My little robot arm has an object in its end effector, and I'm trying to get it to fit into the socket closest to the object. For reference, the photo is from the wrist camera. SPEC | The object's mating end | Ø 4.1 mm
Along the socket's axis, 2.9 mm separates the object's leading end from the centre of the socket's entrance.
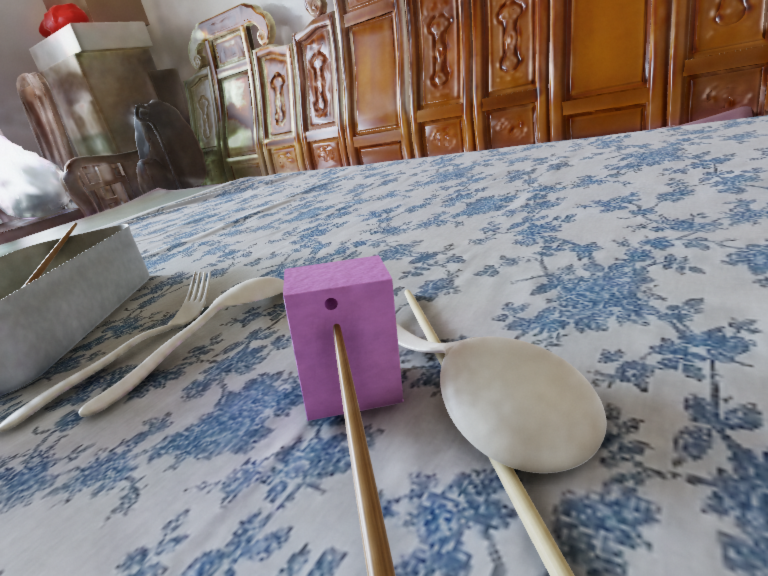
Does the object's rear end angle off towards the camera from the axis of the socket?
No

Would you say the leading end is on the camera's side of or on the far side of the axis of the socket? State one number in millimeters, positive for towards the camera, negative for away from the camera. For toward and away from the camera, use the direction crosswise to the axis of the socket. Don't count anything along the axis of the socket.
-8.4

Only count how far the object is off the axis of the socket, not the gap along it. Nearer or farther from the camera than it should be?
farther
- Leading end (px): (336, 325)
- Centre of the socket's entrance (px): (331, 303)
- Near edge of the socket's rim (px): (330, 297)
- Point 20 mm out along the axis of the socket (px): (335, 326)
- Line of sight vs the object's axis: 35°
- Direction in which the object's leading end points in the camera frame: [-0.19, -0.50, 0.85]
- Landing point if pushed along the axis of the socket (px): (335, 322)
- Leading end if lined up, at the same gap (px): (331, 306)
